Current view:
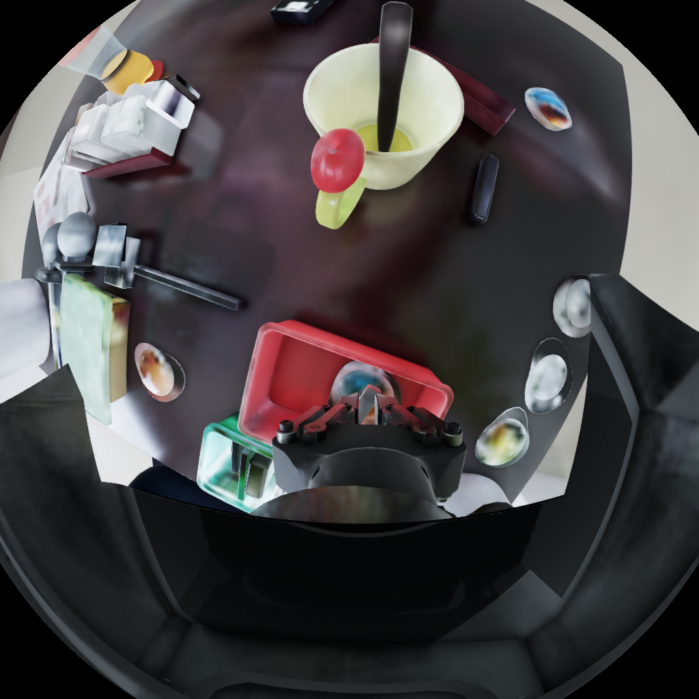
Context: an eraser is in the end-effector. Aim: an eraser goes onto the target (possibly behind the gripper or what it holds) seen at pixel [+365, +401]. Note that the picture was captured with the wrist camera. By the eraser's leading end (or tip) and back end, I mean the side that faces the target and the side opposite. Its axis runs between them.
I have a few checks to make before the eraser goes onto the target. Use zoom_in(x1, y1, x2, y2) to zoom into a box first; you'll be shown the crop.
zoom_in(310, 350, 410, 450)
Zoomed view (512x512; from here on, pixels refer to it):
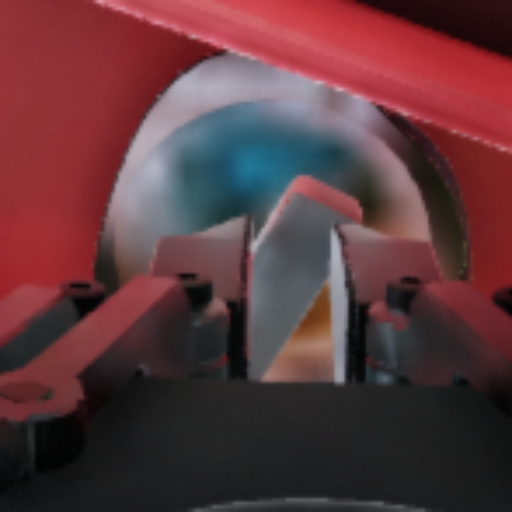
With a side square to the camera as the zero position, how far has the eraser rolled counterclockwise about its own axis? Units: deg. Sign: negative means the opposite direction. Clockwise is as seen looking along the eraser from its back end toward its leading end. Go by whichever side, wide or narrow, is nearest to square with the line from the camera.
-27
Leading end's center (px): (278, 268)
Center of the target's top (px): (281, 261)
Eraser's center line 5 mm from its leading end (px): (278, 282)
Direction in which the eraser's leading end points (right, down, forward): [0.07, -0.29, 0.95]
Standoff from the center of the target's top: 3.8 mm
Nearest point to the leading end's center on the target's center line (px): (280, 270)
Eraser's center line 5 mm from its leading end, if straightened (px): (278, 280)
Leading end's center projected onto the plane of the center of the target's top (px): (279, 259)
